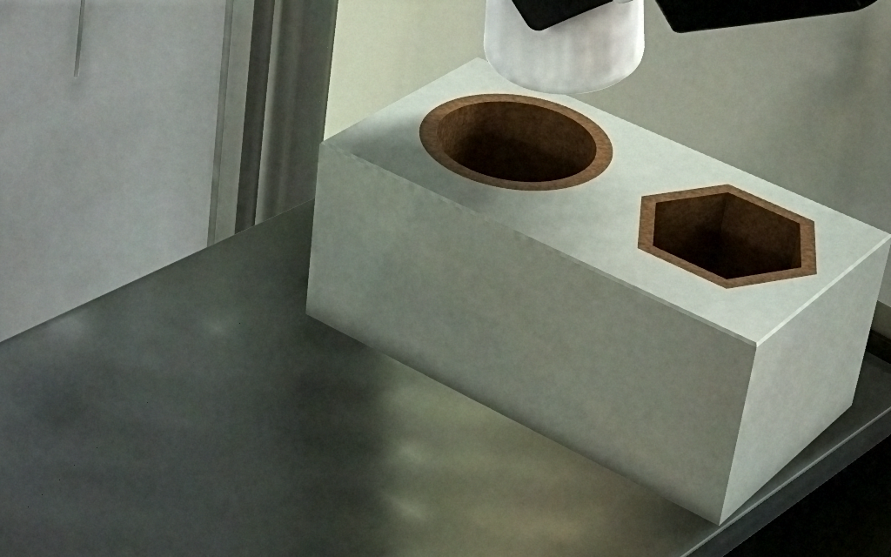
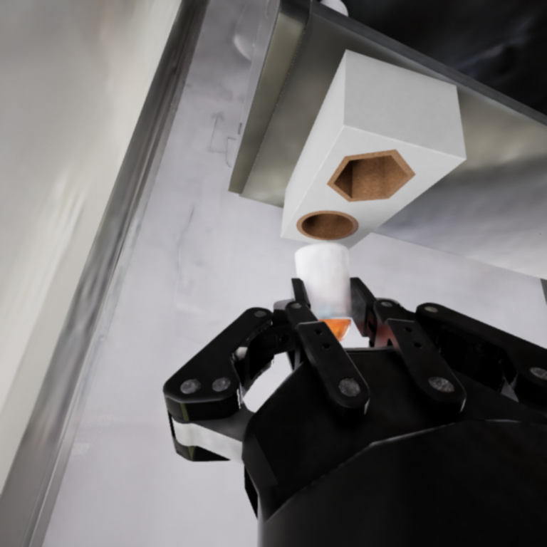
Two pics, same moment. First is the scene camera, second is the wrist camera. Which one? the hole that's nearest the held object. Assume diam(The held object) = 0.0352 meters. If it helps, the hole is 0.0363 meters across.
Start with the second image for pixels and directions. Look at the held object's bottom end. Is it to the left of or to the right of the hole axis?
left
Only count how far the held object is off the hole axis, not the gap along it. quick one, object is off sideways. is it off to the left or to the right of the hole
to the left
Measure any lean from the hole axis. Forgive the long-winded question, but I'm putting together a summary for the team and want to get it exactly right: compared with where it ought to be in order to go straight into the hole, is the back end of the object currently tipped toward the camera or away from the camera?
Away
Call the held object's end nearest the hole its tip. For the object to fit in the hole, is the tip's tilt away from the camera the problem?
No
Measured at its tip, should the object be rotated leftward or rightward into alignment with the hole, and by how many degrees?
Rightward, 7°
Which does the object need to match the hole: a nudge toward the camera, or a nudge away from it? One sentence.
It needs a nudge away from the camera.
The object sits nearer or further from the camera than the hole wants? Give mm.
Nearer, 7.3 mm.
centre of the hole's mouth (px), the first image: (516, 140)
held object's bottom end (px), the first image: (563, 54)
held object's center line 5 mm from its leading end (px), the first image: (564, 35)
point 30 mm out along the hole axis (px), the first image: (532, 20)
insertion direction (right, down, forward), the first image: [-0.10, 0.84, 0.54]
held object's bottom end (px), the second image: (320, 250)
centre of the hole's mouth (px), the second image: (326, 227)
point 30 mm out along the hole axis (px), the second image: (324, 266)
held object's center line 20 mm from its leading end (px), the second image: (323, 279)
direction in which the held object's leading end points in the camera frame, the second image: [-0.03, -0.97, 0.25]
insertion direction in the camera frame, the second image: [0.11, -0.95, 0.31]
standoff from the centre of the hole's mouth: 22.0 mm
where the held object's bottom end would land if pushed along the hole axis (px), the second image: (322, 221)
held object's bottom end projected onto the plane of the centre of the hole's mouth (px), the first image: (550, 141)
